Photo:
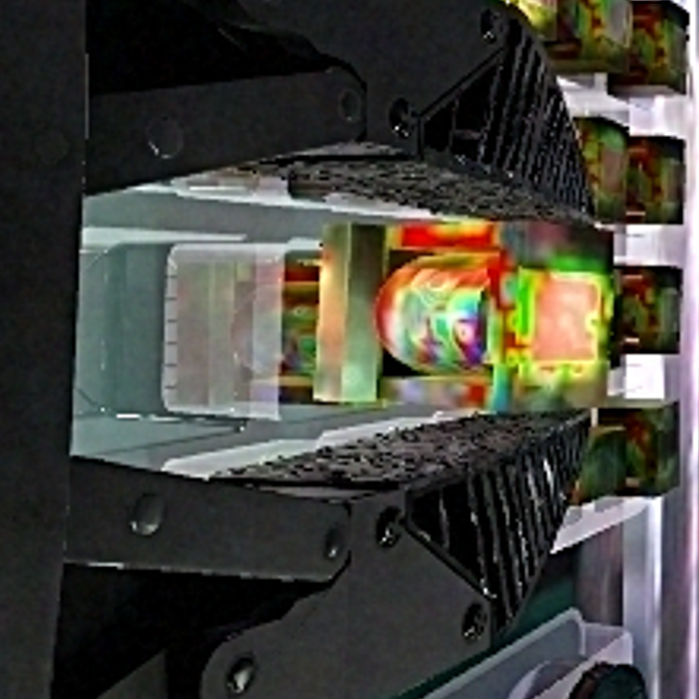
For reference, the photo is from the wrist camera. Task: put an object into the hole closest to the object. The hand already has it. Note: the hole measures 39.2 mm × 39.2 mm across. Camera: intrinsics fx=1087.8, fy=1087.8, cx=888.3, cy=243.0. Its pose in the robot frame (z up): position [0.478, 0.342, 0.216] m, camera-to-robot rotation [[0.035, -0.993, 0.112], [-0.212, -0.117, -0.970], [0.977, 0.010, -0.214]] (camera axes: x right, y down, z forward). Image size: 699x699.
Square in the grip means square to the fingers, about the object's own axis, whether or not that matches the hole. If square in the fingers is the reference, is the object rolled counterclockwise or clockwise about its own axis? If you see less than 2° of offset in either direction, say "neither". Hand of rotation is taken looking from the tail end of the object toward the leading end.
neither
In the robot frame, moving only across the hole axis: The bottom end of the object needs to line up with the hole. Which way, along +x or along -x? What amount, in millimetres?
-x, 6.6 mm
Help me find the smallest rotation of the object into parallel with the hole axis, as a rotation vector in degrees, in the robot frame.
[21, 1, 0]
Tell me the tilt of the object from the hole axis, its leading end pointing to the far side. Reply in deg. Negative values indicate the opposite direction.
21
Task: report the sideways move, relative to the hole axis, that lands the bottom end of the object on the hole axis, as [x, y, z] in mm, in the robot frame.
[-6.6, 15.7, 0.0]
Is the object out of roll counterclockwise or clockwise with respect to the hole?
clockwise
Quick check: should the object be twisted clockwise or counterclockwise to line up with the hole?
counterclockwise
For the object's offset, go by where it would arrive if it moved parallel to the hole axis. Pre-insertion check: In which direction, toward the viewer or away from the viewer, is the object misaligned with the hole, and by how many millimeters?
Away from the viewer, 15.9 mm
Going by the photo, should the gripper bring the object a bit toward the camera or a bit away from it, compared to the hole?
A bit toward the camera, 15.9 mm.
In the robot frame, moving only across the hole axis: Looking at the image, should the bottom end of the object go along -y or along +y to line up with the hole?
+y
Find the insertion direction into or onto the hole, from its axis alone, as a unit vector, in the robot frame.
[0.00, 0.00, -1.00]
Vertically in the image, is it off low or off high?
High
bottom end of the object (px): (391, 312)
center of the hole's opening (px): (169, 337)
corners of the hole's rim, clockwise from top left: (74, 226), (256, 236), (248, 430), (63, 460)
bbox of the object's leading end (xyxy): [310, 241, 462, 380]
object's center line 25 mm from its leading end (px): (470, 314)
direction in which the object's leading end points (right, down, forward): [-0.84, 0.02, 0.55]
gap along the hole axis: 36.0 mm
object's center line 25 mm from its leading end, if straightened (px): (504, 315)
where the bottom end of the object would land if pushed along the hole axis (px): (238, 308)
